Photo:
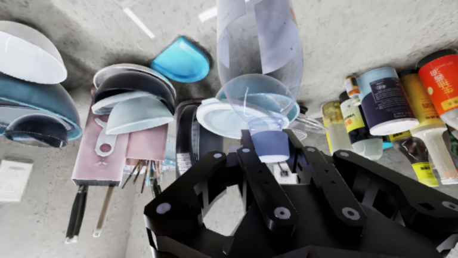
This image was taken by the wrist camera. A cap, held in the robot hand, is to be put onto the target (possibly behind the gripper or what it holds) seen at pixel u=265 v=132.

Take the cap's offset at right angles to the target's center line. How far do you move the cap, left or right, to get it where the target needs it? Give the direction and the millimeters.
1.8 mm left
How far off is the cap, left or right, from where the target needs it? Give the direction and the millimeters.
1.8 mm right
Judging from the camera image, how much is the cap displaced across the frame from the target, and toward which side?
1.8 mm toward the right
